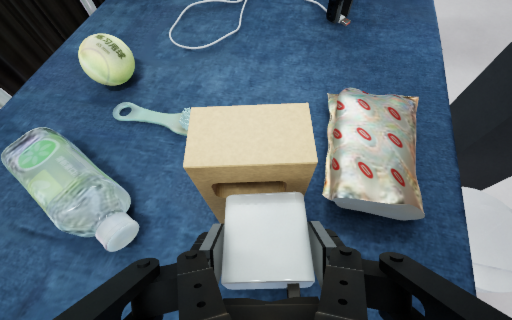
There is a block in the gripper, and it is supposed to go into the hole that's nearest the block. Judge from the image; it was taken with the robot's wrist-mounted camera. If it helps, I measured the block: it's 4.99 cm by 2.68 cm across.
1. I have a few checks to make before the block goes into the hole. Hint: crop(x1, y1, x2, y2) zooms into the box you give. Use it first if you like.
crop(150, 110, 360, 320)
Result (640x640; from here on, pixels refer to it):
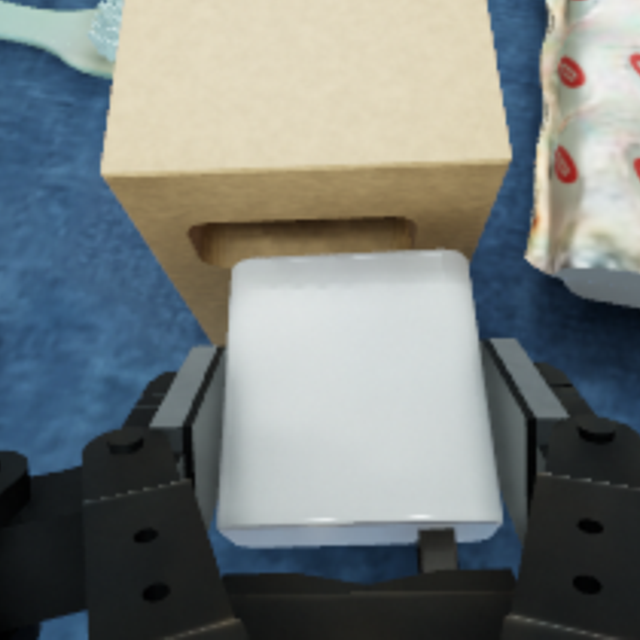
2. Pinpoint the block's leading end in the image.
x=350, y=278
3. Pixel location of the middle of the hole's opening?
x=303, y=243
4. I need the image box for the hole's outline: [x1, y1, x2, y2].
[181, 215, 419, 267]
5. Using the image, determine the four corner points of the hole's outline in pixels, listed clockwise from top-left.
x=181, y=223, x=419, y=215, x=410, y=261, x=204, y=267
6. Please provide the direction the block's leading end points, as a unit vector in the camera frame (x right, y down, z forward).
[-0.02, -0.82, 0.57]
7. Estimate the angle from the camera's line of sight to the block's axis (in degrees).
65 degrees
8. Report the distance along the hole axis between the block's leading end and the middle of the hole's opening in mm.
9.3 mm
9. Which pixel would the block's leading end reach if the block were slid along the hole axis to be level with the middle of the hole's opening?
x=348, y=239
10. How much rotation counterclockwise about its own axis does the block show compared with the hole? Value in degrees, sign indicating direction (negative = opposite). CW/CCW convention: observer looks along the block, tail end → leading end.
2
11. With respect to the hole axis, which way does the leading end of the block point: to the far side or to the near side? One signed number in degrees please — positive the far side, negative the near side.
6
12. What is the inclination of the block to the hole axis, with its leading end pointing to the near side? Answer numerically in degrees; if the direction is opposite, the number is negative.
-6
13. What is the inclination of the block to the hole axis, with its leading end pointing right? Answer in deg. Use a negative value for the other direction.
0
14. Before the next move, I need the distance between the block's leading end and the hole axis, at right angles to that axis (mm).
10.4 mm
